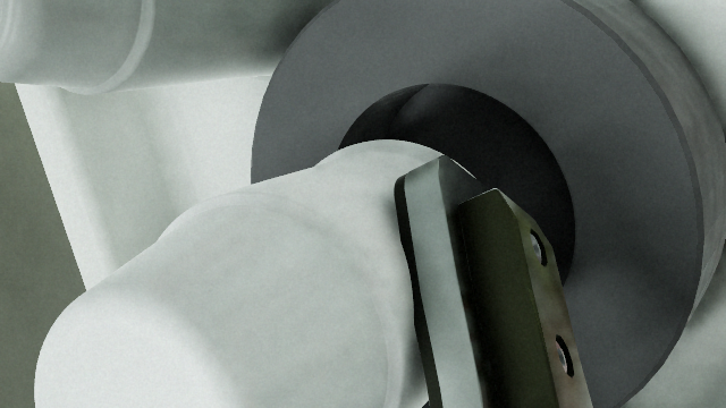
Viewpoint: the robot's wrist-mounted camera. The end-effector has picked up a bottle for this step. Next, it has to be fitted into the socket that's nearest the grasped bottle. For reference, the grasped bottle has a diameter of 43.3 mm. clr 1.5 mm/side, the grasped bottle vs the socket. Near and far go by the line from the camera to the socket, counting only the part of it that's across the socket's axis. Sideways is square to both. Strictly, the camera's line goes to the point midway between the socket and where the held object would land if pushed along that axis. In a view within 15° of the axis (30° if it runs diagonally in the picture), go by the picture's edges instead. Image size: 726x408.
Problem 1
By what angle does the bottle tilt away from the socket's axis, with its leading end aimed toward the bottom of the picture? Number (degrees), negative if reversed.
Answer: 0
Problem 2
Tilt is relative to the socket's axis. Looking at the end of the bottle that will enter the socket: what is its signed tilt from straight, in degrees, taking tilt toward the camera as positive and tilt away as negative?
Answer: -9°
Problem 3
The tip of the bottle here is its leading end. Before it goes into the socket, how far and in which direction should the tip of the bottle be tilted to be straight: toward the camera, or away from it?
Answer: 9° toward the camera
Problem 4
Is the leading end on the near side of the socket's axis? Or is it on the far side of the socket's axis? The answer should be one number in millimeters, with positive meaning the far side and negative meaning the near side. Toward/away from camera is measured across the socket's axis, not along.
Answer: 10
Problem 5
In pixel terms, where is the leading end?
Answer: [393, 264]
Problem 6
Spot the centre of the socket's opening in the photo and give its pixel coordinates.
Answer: [441, 219]
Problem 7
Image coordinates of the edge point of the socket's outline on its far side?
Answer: [351, 275]
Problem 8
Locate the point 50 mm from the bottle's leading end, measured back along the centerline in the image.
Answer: [233, 361]
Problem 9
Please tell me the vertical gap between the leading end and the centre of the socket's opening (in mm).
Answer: 5 mm
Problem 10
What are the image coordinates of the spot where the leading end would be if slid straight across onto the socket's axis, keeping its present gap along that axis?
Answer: [428, 226]
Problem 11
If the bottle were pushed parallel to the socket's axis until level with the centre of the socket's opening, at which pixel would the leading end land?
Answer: [407, 255]
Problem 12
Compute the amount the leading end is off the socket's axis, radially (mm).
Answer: 10 mm
